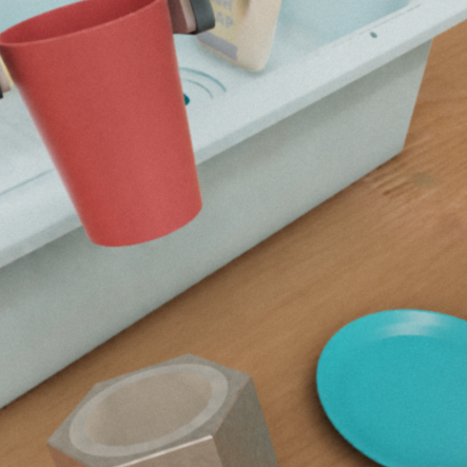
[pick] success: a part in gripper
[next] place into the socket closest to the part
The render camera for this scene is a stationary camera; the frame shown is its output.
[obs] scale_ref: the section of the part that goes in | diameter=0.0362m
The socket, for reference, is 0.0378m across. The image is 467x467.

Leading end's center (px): [145, 218]
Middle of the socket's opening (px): [148, 407]
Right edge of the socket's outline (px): [211, 384]
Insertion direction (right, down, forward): [0.26, 0.88, 0.39]
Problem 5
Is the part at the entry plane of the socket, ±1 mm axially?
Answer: No
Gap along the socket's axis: 54 mm
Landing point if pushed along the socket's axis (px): [203, 394]
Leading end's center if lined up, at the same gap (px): [85, 234]
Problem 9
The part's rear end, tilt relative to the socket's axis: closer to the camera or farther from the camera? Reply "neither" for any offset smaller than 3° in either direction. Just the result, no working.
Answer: Closer
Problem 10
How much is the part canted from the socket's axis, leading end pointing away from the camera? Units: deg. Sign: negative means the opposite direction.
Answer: 5
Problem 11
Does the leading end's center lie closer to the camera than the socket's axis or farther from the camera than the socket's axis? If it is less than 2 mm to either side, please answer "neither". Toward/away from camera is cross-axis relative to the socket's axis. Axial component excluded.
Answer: Closer
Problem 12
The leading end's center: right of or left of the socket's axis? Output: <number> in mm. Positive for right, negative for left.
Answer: 16
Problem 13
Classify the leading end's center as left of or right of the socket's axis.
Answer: Right
